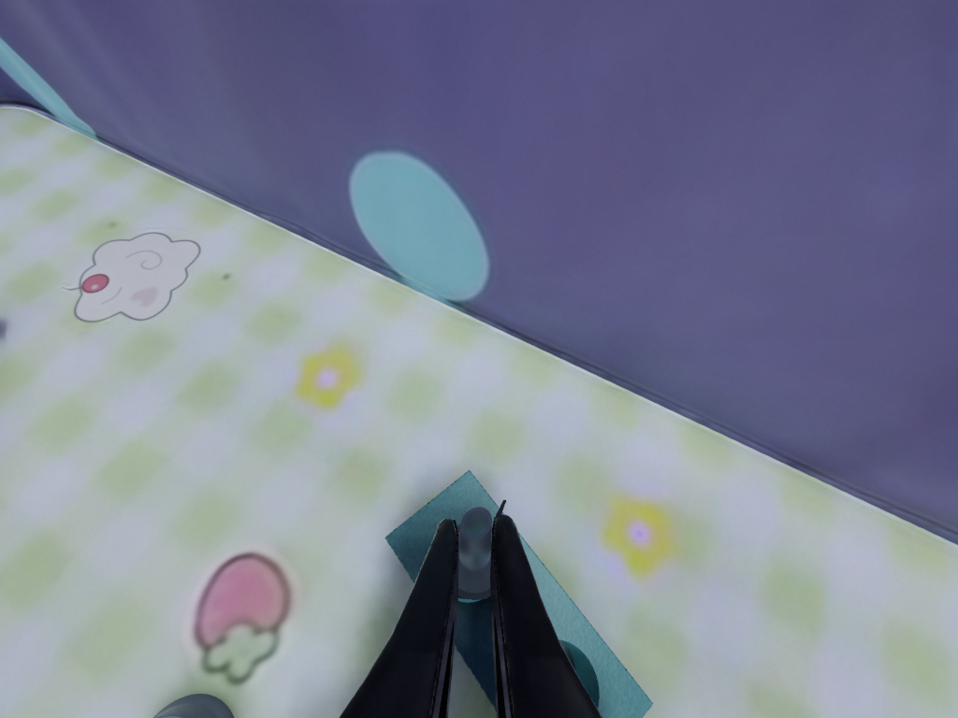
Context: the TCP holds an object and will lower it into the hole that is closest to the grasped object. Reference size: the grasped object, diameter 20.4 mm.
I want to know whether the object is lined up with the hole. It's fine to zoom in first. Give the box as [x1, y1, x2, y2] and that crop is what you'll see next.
[390, 460, 560, 630]
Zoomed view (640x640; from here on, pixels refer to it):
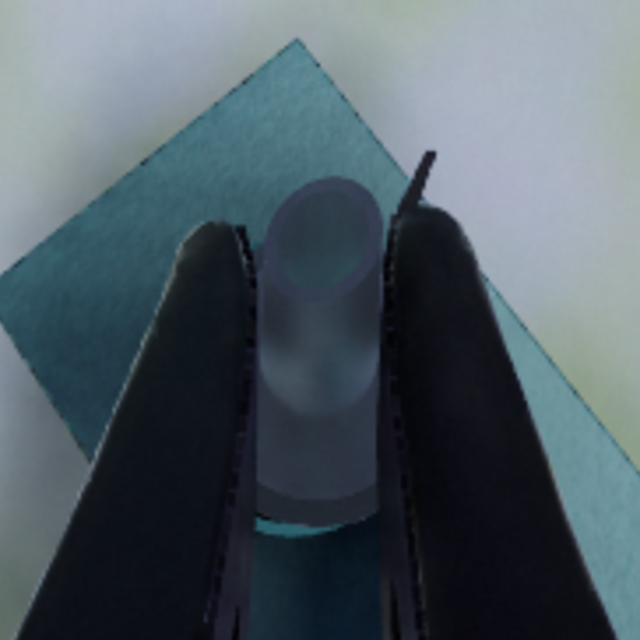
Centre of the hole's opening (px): [294, 380]
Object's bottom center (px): [318, 373]
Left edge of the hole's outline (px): [160, 380]
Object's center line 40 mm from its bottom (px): [321, 262]
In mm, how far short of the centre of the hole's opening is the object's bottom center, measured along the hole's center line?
Can't tell exactly from nearly end-on: probably 4 to 20 mm. A side view would settle it.
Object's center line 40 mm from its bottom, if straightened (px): [332, 336]
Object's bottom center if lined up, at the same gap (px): [295, 370]
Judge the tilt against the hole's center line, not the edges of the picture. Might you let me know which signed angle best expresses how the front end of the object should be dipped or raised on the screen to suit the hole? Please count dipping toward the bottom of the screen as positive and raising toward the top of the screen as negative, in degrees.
-5°
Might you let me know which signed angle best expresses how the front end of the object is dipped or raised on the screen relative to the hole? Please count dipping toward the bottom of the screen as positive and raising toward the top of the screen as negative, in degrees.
+5°
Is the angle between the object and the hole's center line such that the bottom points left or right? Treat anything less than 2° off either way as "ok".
ok
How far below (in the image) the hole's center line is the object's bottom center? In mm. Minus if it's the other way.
0
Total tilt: 5°
